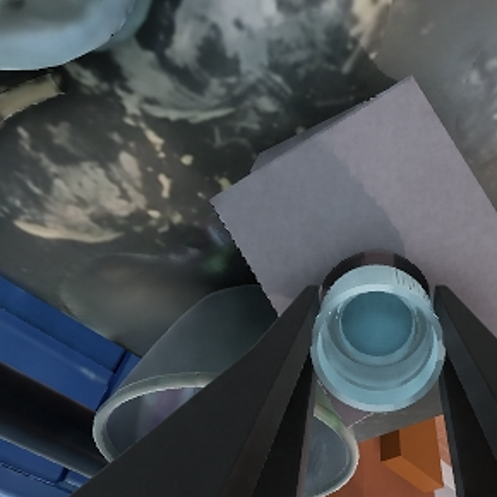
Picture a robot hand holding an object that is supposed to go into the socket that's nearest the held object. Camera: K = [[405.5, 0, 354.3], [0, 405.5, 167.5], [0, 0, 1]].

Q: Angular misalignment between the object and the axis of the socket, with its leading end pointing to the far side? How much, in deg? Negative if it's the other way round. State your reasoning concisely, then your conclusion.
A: If it were straight, the object would be seen about 20° from end-on
It's seen about 26° from end-on
Its tail end leans 26 - 20 = 6° to the far side, so its leading end points to the near side
Answer: -6
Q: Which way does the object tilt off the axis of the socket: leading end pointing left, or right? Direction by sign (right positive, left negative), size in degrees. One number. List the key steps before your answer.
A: Leading end at x=376, y=317
10 mm back along its center line: x=377, y=335
If it were straight, that would be at x=377, y=332
The difference has a component of 0.4 px left
At about 4.04 px/mm, that's 0.4 / 4.04 = 0.1 mm
Its tail end leans asin(0.1 / 10) = 1° that way, so its leading end points right
Answer: 1
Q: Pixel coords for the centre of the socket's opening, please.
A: x=375, y=309
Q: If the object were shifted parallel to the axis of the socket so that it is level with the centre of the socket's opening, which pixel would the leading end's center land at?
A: x=376, y=310
